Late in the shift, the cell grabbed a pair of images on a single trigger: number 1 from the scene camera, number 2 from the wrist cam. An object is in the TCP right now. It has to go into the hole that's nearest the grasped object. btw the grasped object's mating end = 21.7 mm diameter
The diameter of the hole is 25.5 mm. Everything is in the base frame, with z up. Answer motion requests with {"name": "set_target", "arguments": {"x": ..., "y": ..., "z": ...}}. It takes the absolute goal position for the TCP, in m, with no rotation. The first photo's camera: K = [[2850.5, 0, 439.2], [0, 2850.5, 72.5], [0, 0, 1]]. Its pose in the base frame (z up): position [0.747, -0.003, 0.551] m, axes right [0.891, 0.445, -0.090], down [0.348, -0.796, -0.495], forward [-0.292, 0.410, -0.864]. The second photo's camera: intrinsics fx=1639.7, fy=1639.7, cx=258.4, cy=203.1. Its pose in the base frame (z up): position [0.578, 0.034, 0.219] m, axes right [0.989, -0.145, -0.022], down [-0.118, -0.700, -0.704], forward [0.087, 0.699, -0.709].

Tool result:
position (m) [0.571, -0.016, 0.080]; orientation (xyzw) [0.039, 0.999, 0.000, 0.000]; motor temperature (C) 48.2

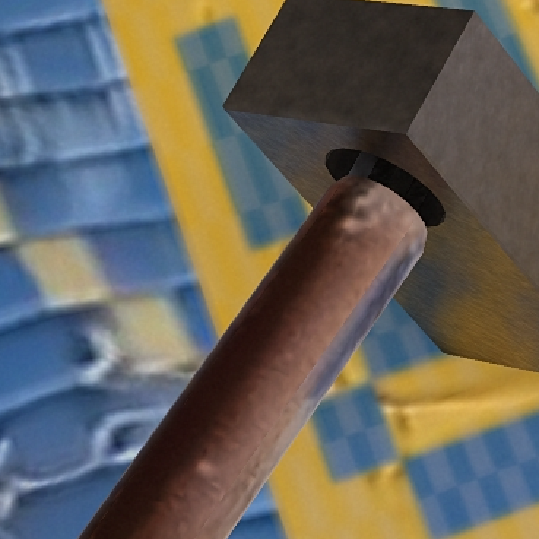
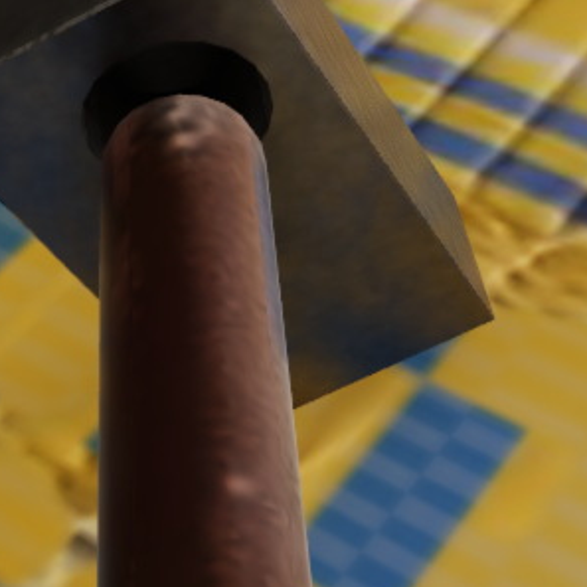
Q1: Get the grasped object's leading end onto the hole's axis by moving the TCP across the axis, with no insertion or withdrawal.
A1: {"name": "set_target", "arguments": {"x": 0.571, "y": -0.016, "z": 0.085}}
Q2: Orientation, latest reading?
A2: [0.039, 0.999, 0.000, 0.000]
